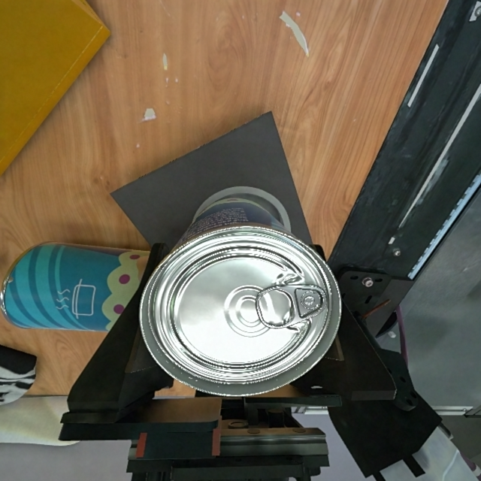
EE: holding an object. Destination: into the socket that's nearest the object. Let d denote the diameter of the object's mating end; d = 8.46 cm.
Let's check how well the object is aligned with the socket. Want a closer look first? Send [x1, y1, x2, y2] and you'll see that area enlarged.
[100, 120, 390, 410]
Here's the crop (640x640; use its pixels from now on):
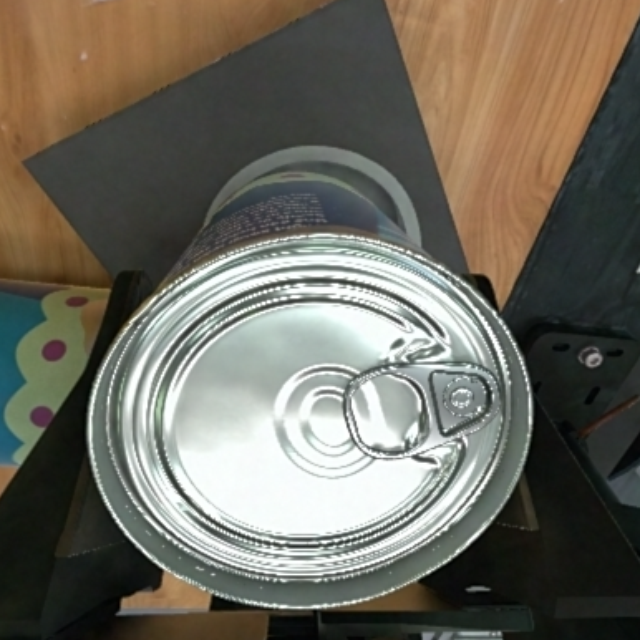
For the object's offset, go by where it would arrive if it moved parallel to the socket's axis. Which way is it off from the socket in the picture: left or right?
Left
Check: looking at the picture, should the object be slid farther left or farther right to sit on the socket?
Farther right
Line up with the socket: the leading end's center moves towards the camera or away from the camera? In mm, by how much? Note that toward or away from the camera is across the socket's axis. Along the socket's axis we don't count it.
1 mm towards
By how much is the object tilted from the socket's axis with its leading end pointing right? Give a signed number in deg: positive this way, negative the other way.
-1
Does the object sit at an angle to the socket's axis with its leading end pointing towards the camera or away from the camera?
Away
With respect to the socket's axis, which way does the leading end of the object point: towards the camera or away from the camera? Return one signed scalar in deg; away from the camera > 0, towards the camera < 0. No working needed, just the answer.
11
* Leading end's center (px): (297, 269)
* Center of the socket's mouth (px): (312, 256)
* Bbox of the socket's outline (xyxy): [214, 160, 407, 333]
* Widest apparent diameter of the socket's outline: 193 px
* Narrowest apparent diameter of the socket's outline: 172 px
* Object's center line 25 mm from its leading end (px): (299, 290)
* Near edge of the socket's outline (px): (304, 160)
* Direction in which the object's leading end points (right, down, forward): [-0.06, -0.30, 0.95]
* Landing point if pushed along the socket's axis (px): (296, 260)
